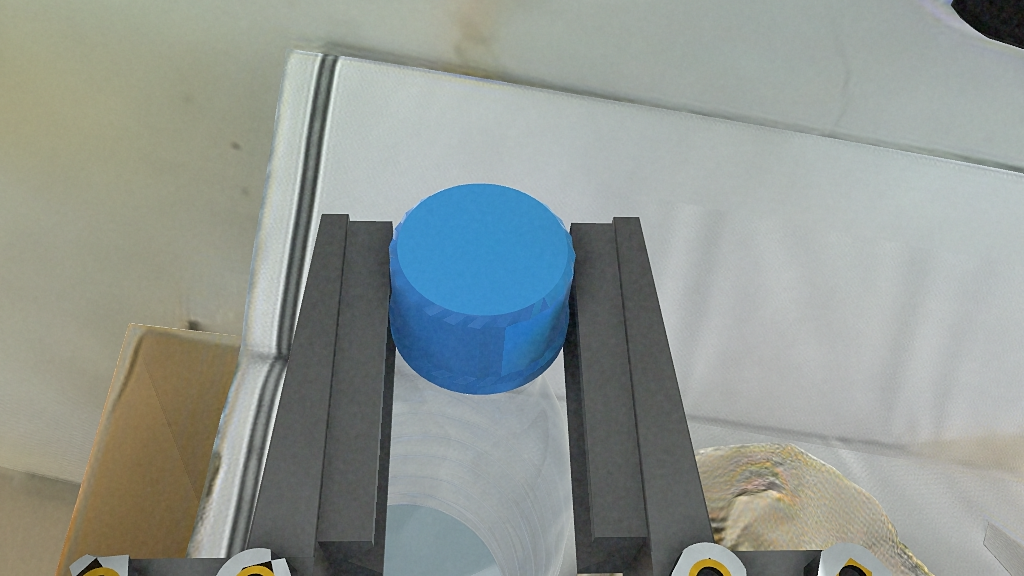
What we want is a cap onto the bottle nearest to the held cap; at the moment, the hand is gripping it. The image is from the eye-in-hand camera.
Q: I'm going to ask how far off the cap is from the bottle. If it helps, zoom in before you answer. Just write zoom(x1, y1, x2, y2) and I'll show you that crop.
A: zoom(280, 150, 600, 470)
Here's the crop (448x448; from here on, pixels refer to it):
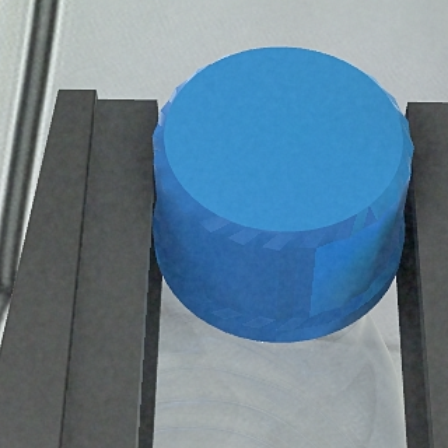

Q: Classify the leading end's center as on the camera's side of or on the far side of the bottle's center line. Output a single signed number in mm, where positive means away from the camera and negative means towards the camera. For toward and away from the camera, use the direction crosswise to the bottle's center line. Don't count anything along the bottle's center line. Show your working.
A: Leading end at (279, 234), bottle at (286, 262)
Gap along the axis ≈ 9.1 mm
Pushed straight on, it lands at (269, 270)
Its miss has a component of 11.8 px towards the camera
Scale that way ≈ 6.06 px/mm
Offset = 11.8 / 6.06 = 1.9 mm
So: -1.9

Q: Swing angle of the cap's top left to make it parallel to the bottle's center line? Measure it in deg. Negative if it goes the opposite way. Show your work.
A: Leading end at (279, 234)
20 mm back along its center line: (283, 138)
If it were straight, that would be at (304, 141)
The difference has a component of 20.7 px left
At about 8.45 px/mm, that's 20.7 / 8.45 = 2.4 mm
Its top leans asin(2.4 / 20) = 7° that way, so its leading end points right
So: -7

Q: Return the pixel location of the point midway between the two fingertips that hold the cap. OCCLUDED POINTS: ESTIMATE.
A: (280, 153)

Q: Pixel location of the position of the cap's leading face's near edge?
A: (248, 340)

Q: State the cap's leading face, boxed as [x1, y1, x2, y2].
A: [154, 138, 401, 342]

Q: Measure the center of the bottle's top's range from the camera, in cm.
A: 16.4 cm
